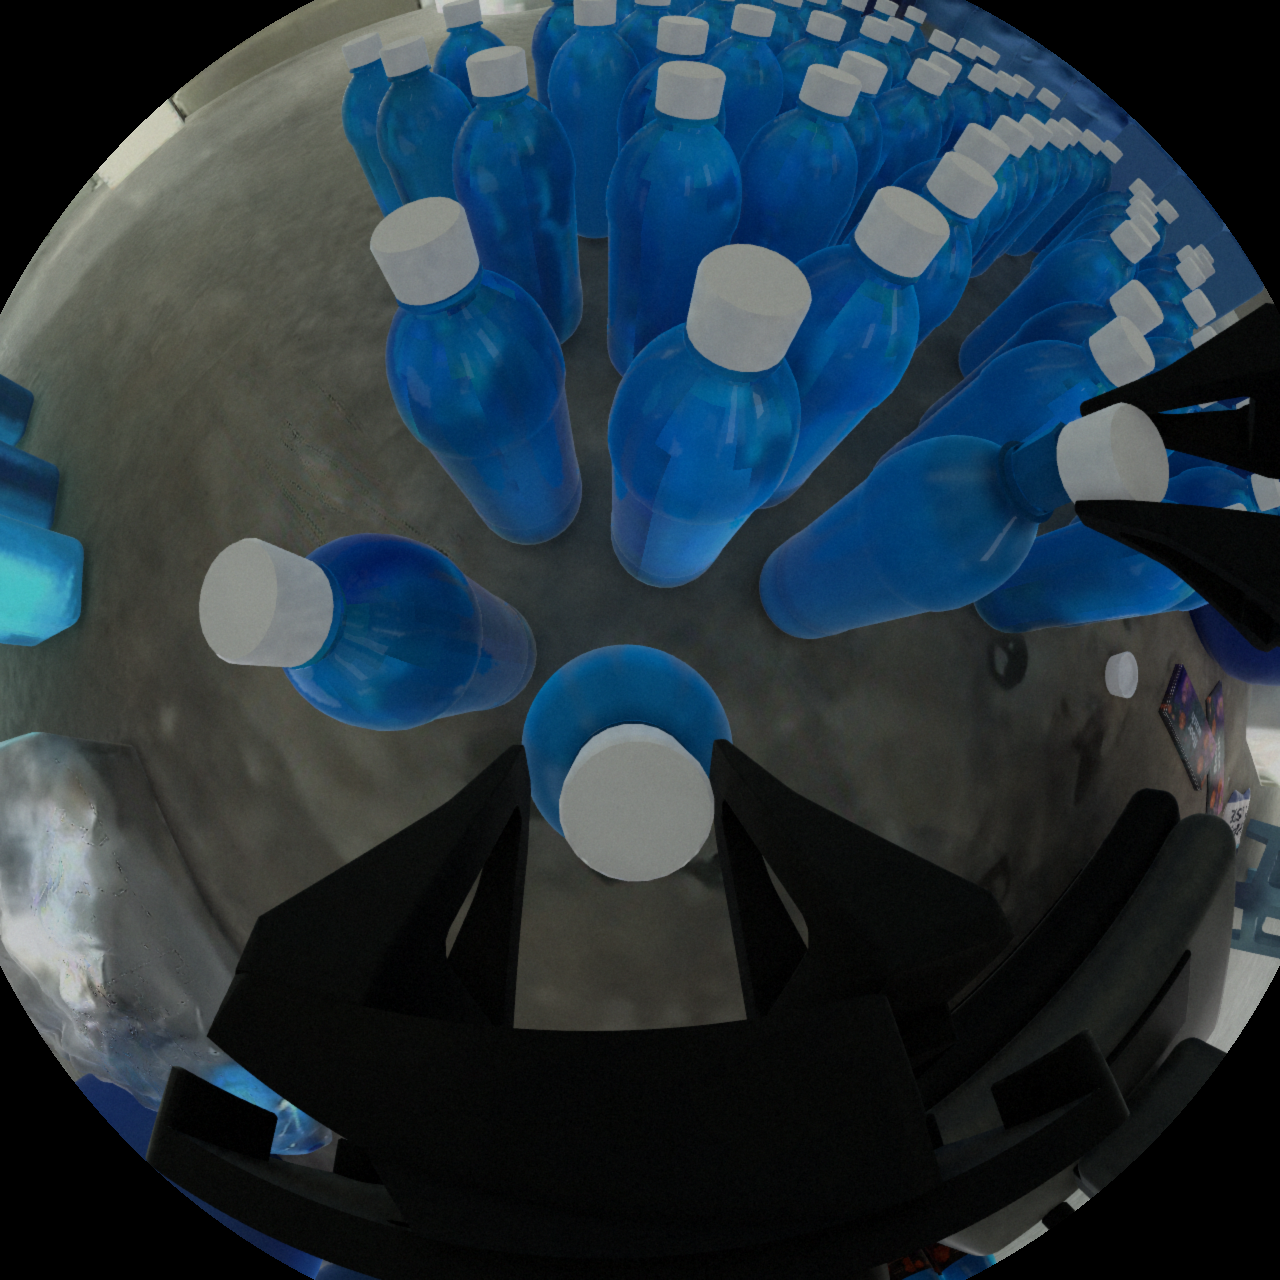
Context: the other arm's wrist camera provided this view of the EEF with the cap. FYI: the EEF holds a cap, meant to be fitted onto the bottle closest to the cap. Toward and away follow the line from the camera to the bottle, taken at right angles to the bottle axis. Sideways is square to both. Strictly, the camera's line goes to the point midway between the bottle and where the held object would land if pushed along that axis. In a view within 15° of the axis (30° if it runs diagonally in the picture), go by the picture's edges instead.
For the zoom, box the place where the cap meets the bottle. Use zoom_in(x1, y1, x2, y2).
zoom_in(1020, 400, 1210, 590)
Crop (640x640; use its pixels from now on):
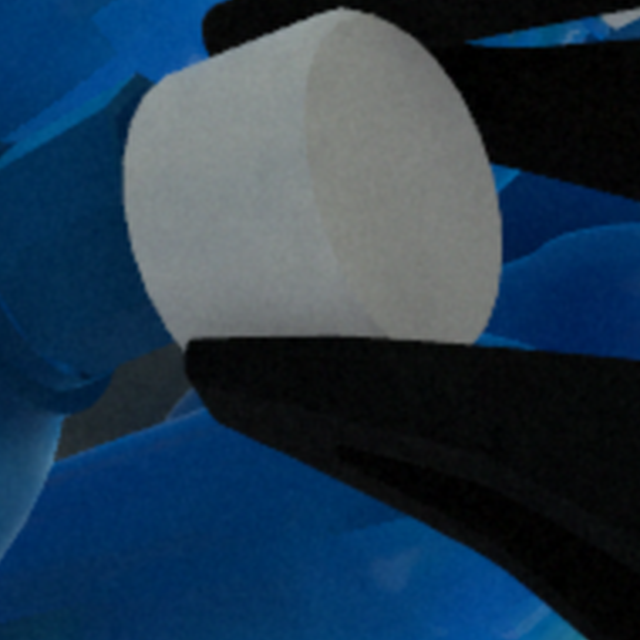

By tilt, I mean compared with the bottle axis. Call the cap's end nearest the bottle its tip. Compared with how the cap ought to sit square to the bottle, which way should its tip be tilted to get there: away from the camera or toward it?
Toward it

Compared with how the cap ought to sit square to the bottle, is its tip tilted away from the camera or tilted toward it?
Away from the camera

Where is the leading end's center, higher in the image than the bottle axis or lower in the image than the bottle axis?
lower

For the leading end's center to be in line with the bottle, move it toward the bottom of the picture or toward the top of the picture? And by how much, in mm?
up, 5.2 mm

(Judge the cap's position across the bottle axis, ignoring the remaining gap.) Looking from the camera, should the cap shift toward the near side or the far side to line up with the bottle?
Far side

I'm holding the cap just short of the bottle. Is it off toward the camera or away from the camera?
It's off toward the camera.

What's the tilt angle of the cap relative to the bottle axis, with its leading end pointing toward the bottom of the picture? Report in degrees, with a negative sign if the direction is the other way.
-6.3

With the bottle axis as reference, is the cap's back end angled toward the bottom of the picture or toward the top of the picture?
down

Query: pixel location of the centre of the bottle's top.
(186, 192)

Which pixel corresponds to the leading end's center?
(236, 229)

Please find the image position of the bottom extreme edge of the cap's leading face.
(291, 387)

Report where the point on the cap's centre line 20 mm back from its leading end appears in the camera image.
(378, 193)

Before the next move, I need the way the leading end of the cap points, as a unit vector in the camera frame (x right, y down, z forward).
[0.13, -0.12, 0.98]

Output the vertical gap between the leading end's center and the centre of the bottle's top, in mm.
7.0 mm

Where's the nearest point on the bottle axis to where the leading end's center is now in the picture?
(234, 167)

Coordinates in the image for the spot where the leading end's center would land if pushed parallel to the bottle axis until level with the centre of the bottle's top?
(186, 253)
